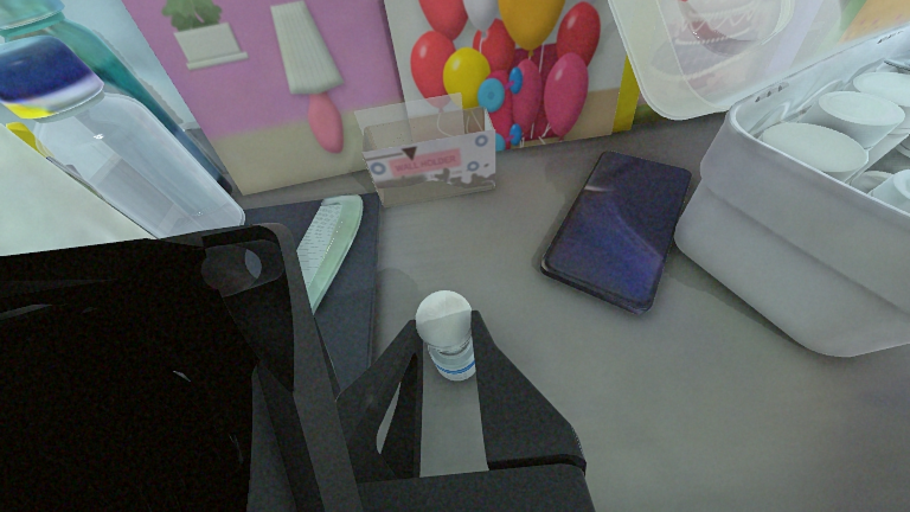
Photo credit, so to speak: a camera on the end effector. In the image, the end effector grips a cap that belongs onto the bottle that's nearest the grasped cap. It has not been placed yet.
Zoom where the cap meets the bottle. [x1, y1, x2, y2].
[400, 260, 520, 380]
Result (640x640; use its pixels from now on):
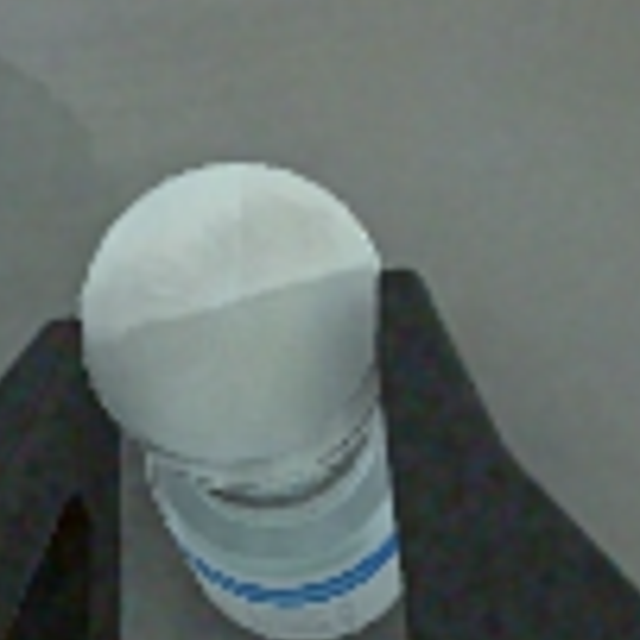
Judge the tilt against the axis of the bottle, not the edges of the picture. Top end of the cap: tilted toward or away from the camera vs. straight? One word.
toward
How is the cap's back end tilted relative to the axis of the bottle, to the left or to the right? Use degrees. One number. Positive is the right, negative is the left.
-4
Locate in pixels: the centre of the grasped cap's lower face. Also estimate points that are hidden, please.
(250, 339)
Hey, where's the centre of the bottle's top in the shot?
(270, 405)
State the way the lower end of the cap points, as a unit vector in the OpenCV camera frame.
[0.12, 0.44, 0.89]
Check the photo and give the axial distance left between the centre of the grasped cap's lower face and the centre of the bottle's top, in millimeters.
16.5 mm
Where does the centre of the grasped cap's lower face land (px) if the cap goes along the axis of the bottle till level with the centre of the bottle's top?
(270, 403)
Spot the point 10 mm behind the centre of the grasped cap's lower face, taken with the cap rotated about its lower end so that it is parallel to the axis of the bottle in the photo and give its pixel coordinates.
(235, 294)
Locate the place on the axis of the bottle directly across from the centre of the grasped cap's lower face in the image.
(249, 341)
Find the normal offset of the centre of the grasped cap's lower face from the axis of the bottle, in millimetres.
0.2 mm
